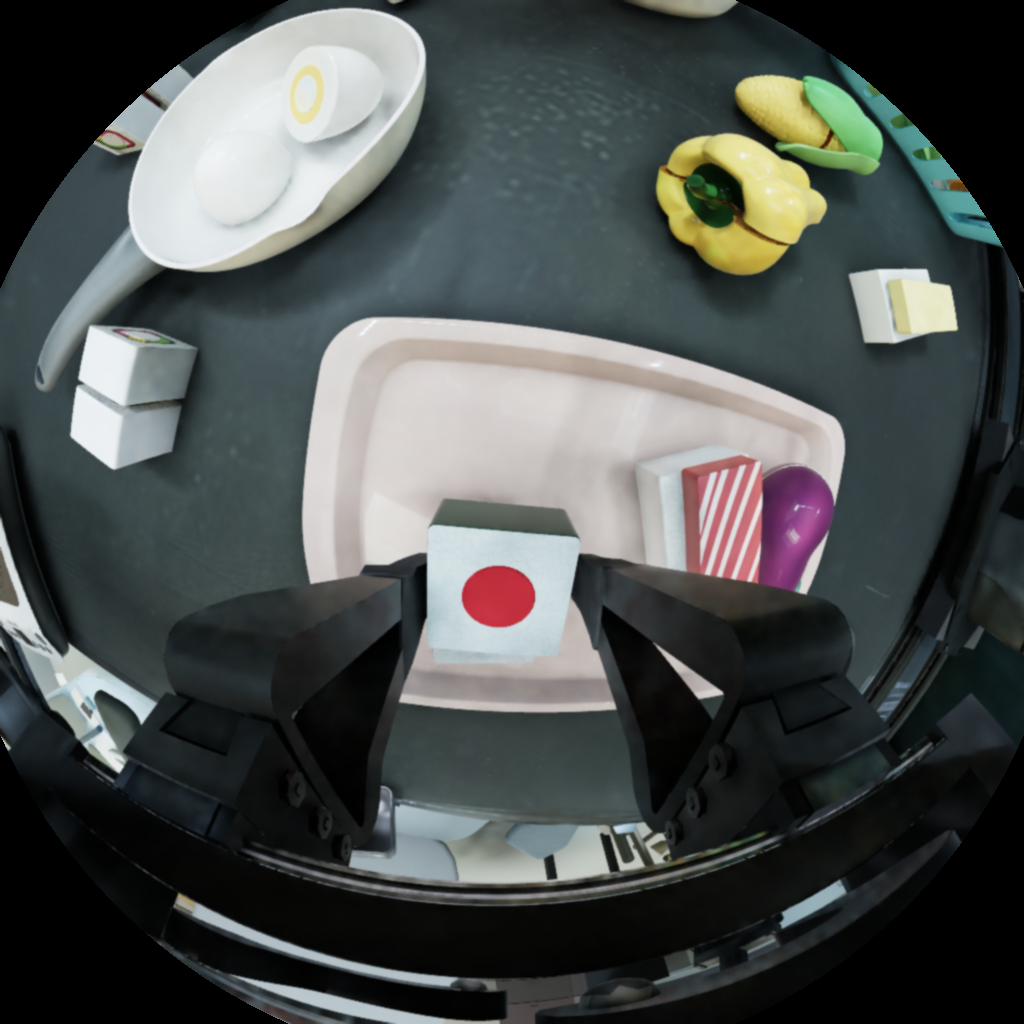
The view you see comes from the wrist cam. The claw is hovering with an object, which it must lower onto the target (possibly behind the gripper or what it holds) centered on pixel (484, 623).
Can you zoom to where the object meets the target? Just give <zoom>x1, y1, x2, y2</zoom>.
<zoom>270, 250, 720, 700</zoom>
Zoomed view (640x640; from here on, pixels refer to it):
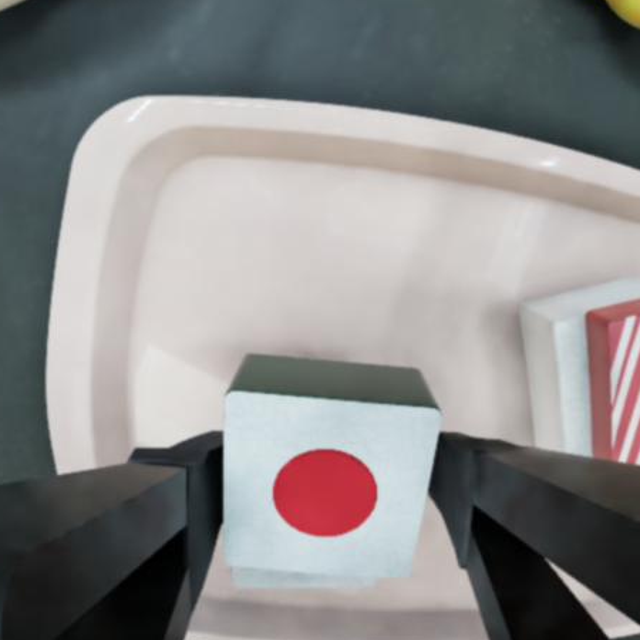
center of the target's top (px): (304, 530)
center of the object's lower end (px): (325, 442)
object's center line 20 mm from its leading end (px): (325, 491)
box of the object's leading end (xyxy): [237, 350, 423, 519]
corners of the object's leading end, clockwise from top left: (242, 350), (423, 367), (397, 519), (237, 506)
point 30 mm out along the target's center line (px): (308, 617)
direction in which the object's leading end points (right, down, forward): [-0.03, -0.33, 0.94]
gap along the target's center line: 2.8 mm
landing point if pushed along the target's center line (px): (324, 436)

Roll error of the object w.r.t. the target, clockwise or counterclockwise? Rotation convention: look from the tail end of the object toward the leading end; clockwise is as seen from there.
clockwise

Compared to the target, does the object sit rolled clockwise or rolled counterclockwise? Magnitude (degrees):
clockwise, 4°

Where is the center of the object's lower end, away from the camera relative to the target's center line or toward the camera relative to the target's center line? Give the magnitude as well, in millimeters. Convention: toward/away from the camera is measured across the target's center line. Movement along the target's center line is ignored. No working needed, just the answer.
toward, 24.3 mm

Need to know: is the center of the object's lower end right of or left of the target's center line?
right

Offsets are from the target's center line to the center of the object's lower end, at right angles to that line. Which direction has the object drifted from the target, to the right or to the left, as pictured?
It has drifted to the right.

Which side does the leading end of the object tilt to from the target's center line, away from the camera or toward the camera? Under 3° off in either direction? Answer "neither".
neither

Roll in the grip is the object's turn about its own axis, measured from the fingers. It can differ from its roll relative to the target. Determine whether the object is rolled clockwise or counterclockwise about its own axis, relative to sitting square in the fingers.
clockwise

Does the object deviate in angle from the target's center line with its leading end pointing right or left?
right

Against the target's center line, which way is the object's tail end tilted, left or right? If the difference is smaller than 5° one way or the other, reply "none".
none
